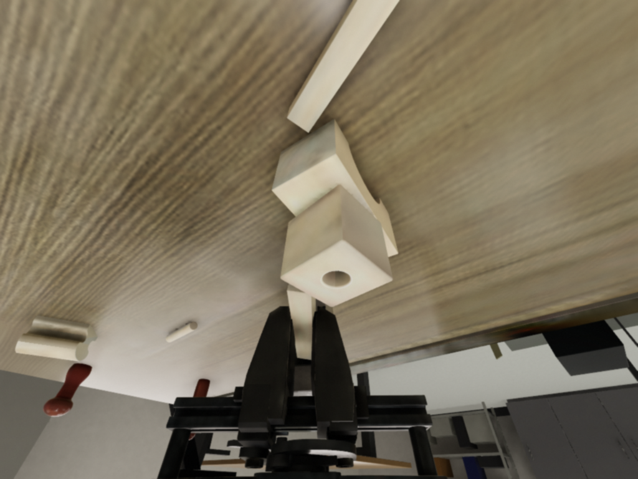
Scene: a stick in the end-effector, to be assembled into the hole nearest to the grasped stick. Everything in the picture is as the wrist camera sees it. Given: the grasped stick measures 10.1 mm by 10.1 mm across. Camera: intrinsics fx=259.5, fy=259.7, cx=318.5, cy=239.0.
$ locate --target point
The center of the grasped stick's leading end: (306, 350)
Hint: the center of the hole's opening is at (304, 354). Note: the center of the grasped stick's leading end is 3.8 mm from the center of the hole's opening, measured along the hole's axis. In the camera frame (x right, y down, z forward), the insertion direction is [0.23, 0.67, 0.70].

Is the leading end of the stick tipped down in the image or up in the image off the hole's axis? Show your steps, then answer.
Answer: Leading end at (306, 350)
50 mm back along its center line: (303, 306)
If it were straight, that would be at (278, 310)
The difference has a component of 2.8 px up in the image
At about 1.96 px/mm, that's 2.8 / 1.96 = 1.4 mm
Its rear end leans asin(1.4 / 50) = 2° that way, so its leading end points down in the image
So: down
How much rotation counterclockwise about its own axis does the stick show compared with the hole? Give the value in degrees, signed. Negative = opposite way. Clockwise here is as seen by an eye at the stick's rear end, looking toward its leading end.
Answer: -7
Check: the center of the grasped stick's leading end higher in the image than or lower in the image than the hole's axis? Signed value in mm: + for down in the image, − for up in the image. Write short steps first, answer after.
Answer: Leading end at (306, 350), hole at (304, 354)
Gap along the axis ≈ 3.8 mm
Pushed straight in, it lands at (308, 353)
Its miss has a component of 0.8 px up in the image
Scale that way ≈ 1.68 px/mm
Offset = 0.8 / 1.68 = 0.5 mm
So: -0.5
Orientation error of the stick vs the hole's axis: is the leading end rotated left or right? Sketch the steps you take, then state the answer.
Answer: Leading end at (306, 350)
50 mm back along its center line: (303, 306)
If it were straight, that would be at (278, 310)
The difference has a component of 24.0 px right
At about 2.07 px/mm, that's 24.0 / 2.07 = 11.6 mm
Its rear end leans asin(11.6 / 50) = 13° that way, so its leading end points left
So: left
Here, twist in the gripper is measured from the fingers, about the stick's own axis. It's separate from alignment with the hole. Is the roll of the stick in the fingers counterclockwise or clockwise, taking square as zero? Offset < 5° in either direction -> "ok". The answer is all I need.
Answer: clockwise
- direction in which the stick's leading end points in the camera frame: [0.00, 0.71, 0.70]
